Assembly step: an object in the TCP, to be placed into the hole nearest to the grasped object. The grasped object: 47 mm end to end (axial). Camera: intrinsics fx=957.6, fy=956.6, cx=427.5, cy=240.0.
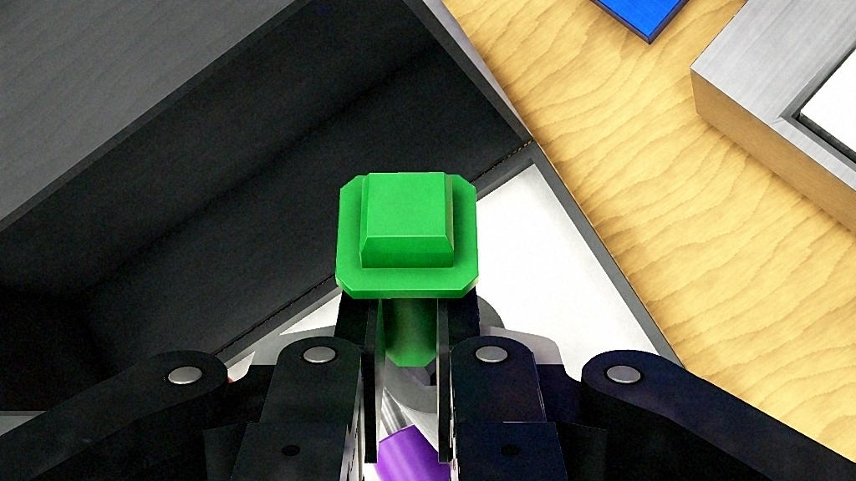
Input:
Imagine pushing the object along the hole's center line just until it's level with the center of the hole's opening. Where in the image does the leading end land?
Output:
x=426, y=358
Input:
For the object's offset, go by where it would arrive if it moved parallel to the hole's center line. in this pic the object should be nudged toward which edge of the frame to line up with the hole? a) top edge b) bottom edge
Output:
a
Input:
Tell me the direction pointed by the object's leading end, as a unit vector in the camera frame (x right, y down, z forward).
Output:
[0.01, 0.55, 0.84]
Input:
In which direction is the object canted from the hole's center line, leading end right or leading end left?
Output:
left
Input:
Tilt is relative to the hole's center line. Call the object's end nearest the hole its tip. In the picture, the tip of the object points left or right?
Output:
left
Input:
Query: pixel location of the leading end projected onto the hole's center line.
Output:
x=427, y=326
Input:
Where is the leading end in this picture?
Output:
x=412, y=337
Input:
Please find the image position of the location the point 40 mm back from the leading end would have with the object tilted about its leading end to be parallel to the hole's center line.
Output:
x=357, y=254
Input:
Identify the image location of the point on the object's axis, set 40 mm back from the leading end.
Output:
x=407, y=226
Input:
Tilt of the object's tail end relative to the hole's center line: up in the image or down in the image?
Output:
up
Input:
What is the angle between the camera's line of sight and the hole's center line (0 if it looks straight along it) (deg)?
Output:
23°
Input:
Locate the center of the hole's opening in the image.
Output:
x=440, y=348
